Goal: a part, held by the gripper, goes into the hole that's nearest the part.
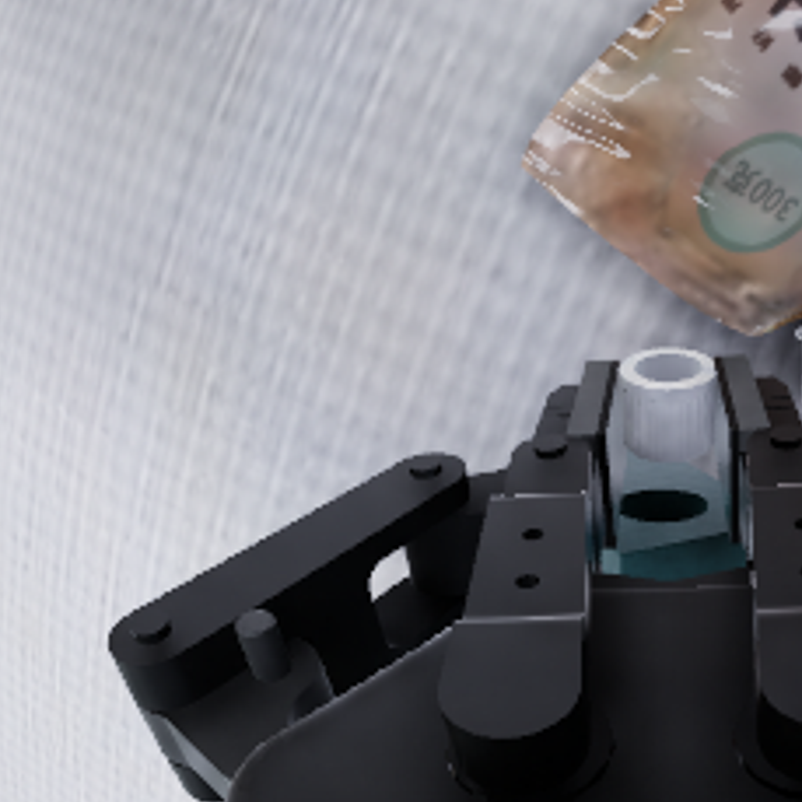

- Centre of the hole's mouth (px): [661, 504]
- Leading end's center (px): [669, 440]
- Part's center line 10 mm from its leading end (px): [668, 397]
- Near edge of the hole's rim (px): [660, 522]
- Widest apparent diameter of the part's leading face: 92 px
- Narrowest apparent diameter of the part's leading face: 46 px
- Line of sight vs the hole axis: 69°

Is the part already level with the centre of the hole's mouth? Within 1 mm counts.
No
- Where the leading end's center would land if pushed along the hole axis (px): [669, 505]
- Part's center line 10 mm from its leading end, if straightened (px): [669, 393]

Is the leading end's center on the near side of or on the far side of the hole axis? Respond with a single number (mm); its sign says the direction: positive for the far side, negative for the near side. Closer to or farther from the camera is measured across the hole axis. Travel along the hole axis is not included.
-0.6

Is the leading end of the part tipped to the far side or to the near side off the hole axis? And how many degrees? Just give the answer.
14° to the far side

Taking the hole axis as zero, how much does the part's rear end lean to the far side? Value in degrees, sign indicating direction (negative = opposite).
-14

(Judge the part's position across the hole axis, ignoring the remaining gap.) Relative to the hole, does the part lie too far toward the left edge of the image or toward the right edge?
It lies too far toward the right edge.

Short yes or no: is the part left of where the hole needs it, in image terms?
No

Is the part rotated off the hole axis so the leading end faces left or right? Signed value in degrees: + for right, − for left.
1
